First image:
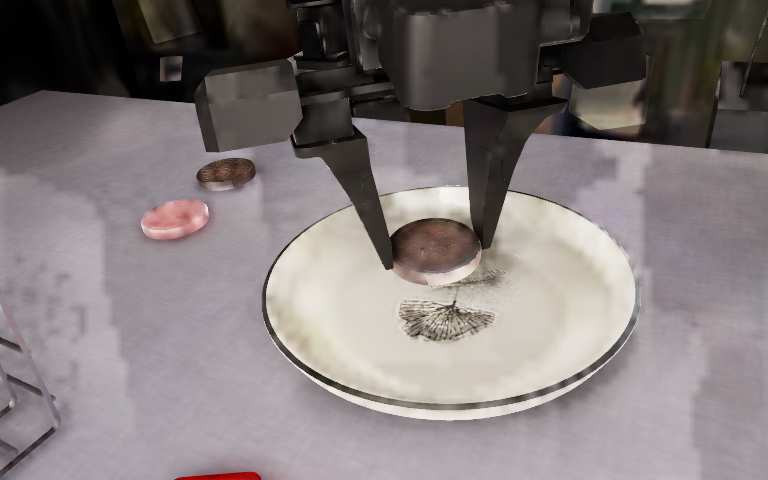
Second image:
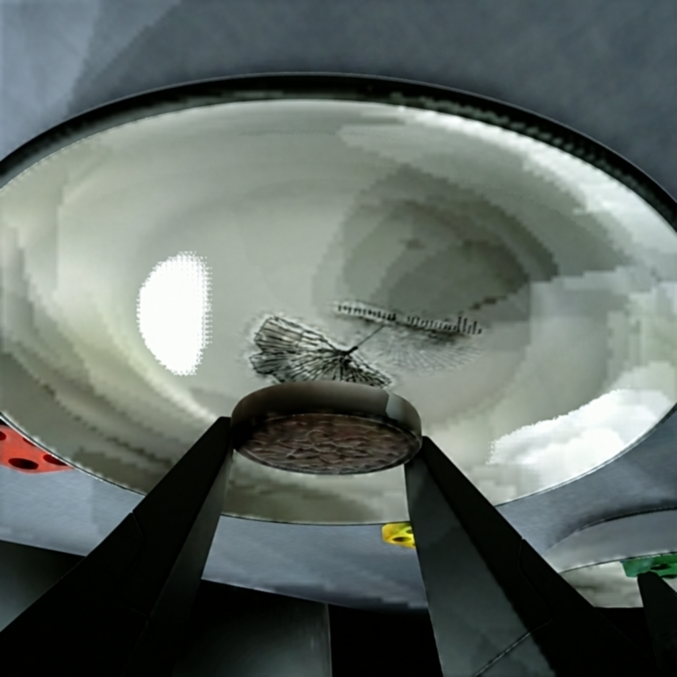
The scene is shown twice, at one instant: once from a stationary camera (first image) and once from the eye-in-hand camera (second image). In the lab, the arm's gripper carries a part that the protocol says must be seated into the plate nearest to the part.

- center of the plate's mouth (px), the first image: (443, 269)
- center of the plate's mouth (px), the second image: (329, 427)
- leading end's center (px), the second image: (326, 419)
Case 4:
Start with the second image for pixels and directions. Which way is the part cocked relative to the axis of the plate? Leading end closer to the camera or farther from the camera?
closer
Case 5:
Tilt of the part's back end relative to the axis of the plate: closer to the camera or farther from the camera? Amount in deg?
farther, 5°
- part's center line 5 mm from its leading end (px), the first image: (433, 247)
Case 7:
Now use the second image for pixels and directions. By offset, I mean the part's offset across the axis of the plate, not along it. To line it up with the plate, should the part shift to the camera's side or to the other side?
the other side
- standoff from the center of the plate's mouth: 2.9 mm
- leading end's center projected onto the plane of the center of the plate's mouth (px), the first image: (433, 260)
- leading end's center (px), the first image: (433, 255)
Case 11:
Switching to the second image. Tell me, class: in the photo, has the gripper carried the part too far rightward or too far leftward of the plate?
It has carried it too far leftward.
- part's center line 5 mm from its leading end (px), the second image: (325, 438)
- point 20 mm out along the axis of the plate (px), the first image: (441, 235)
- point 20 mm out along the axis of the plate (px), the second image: (327, 501)
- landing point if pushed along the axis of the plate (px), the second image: (326, 409)
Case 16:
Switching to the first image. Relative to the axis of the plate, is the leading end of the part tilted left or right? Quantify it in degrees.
left, 1°
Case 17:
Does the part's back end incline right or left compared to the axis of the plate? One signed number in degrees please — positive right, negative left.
1
